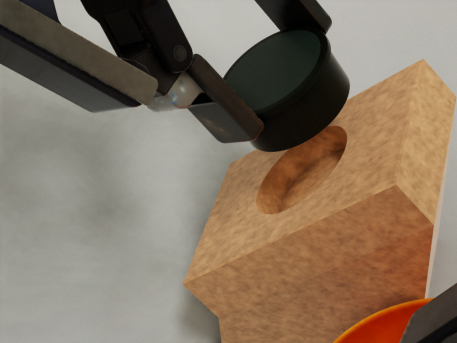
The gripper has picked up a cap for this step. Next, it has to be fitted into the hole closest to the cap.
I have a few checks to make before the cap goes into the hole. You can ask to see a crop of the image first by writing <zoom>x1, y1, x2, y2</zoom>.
<zoom>197, 20, 457, 280</zoom>
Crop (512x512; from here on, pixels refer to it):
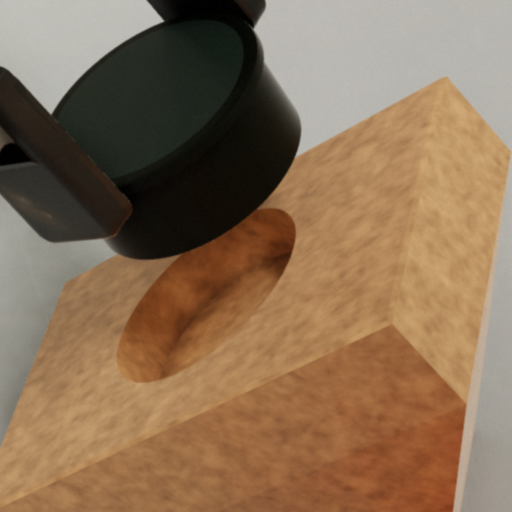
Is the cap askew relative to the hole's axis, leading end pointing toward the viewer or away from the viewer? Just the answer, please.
Away
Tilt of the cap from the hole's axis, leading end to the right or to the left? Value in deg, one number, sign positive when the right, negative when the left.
-6
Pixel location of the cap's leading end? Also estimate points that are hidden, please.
(198, 174)
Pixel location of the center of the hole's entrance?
(204, 293)
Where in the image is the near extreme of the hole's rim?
(236, 331)
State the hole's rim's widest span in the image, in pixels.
231
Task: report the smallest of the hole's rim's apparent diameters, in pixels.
93
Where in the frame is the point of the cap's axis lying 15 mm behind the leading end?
(158, 118)
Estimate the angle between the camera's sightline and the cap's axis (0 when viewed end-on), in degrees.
58
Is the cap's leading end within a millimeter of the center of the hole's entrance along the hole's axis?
No
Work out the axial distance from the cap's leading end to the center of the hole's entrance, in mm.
18.7
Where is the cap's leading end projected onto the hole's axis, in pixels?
(141, 228)
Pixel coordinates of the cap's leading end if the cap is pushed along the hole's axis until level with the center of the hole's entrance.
(261, 240)
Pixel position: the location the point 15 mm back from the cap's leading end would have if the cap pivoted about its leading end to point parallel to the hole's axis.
(147, 119)
